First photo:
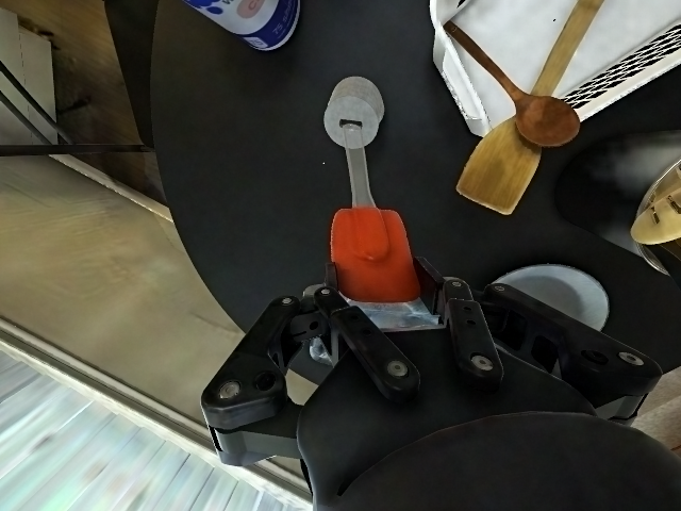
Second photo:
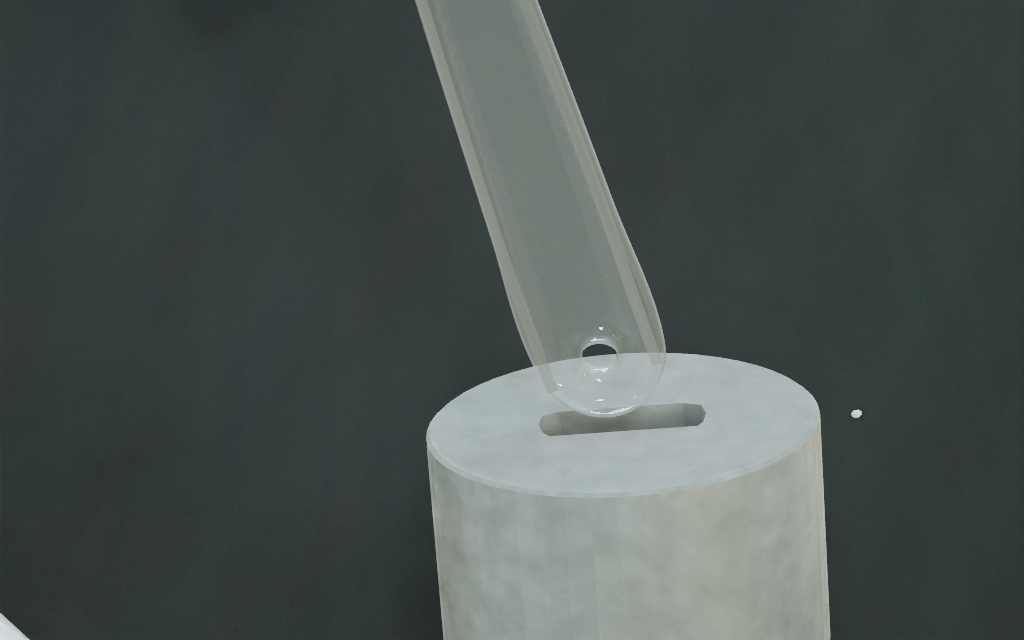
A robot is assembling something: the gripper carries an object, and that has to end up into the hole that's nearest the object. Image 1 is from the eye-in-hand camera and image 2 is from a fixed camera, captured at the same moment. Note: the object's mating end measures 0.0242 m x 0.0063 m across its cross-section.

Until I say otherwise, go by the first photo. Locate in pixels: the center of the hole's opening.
(350, 124)
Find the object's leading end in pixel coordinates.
(350, 125)
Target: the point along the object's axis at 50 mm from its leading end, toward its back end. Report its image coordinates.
(354, 144)
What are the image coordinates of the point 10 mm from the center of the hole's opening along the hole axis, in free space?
(349, 129)
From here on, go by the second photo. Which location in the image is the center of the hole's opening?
(622, 419)
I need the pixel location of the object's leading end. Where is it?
(621, 411)
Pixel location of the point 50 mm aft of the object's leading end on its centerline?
(535, 173)
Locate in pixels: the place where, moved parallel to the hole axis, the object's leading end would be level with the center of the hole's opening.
(621, 419)
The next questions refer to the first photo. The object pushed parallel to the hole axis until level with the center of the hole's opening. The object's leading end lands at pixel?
(350, 124)
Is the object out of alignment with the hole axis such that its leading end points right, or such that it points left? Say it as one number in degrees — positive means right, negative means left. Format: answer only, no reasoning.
-11
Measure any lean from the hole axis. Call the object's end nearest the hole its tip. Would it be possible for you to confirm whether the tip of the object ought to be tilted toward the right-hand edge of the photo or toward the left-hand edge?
It ought to be tilted toward the right-hand edge.
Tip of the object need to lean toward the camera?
Yes
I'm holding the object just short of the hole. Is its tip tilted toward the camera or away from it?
Away from the camera.
